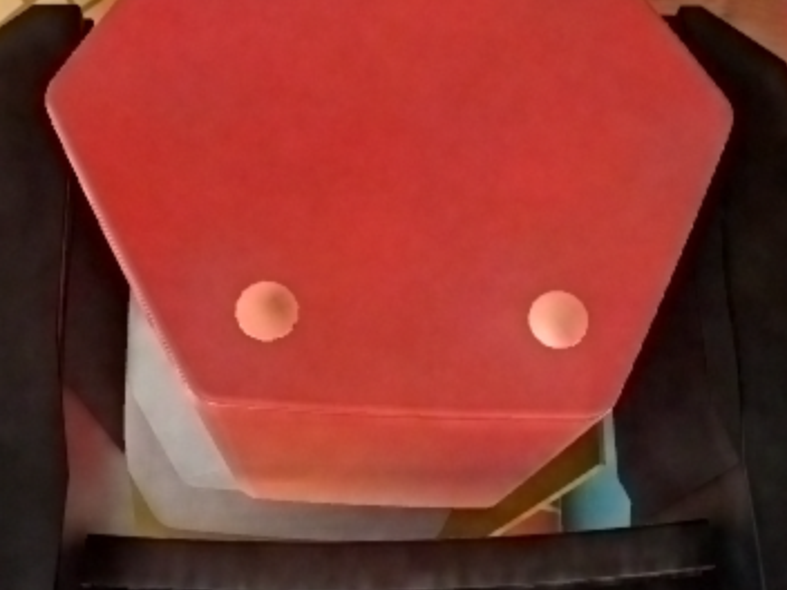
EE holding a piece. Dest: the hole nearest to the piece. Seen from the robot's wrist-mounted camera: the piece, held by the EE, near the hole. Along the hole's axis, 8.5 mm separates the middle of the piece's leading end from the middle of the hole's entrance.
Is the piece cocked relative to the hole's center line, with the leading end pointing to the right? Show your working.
Leading end at [368, 306]
30 mm back along its center line: [387, 172]
If it were straight, that would be at [308, 271]
The difference has a component of 75.6 px to the right
At about 15.23 px/mm, that's 75.6 / 15.23 = 5.0 mm
Its tail end leans asin(5.0 / 30) = 10° that way, so its leading end points to the left
Answer: No

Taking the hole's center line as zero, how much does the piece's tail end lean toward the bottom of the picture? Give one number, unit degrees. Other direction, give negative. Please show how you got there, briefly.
Leading end at [368, 306]
30 mm back along its center line: [387, 172]
If it were straight, that would be at [308, 271]
The difference has a component of 101.7 px toward the top of the picture
At about 15.1 px/mm, that's 101.7 / 15.1 = 6.7 mm
Its tail end leans asin(6.7 / 30) = 13° that way, so its leading end points toward the bottom of the picture
Answer: -13

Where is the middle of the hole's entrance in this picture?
[288, 308]

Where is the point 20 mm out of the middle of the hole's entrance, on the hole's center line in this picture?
[240, 290]

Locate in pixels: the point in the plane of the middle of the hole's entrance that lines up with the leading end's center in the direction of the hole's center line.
[379, 312]
